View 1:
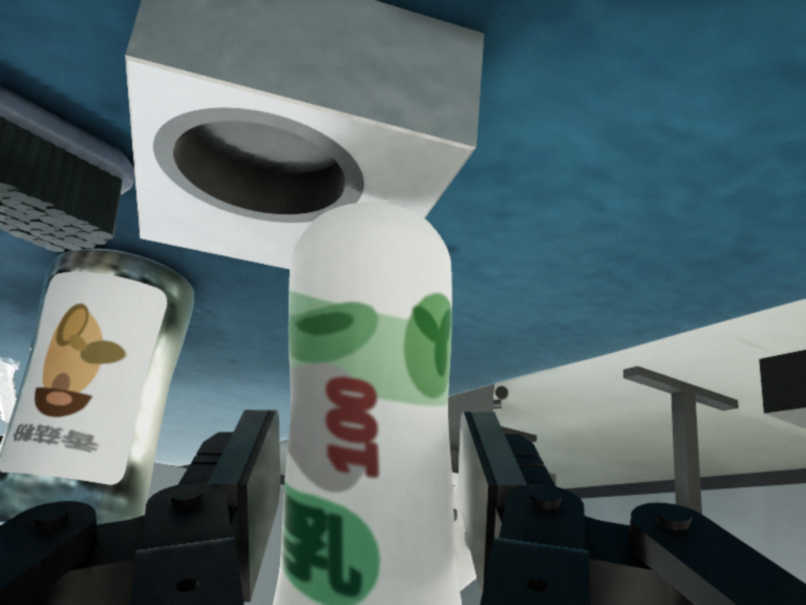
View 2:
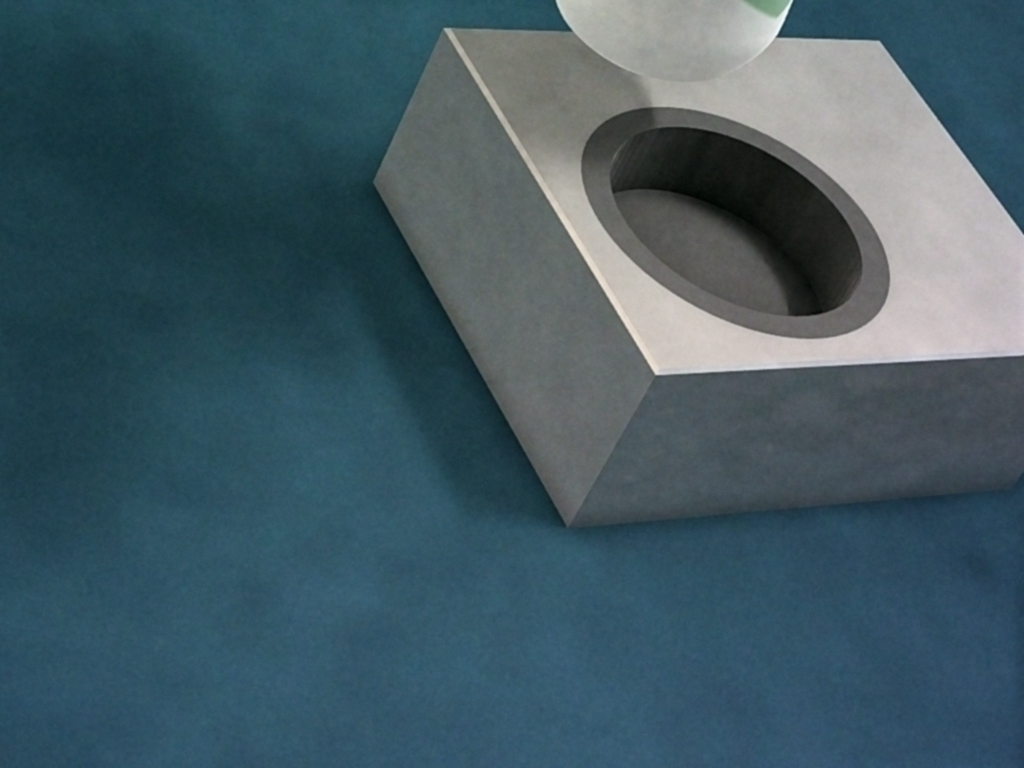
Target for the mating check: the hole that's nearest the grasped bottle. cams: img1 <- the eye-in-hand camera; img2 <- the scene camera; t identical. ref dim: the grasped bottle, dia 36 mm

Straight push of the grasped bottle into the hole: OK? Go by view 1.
No. Swing the grasped bottle's back end 6° left, pivoting on its leading end. Move the grasped bottle 27 mm left and 6 mm to the far side. Then guide it straight in.
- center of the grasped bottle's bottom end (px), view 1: [371, 220]
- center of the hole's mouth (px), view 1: [260, 172]
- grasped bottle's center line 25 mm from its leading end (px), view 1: [370, 322]
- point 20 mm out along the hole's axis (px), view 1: [245, 247]
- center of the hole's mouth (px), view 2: [737, 218]
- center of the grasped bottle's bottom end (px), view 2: [640, 45]
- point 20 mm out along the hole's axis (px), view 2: [796, 116]
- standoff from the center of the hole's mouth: 10 mm
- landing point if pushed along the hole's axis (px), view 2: [612, 99]
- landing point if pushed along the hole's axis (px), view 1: [376, 181]
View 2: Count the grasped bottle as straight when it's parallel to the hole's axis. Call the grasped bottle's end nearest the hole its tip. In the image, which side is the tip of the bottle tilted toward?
Right
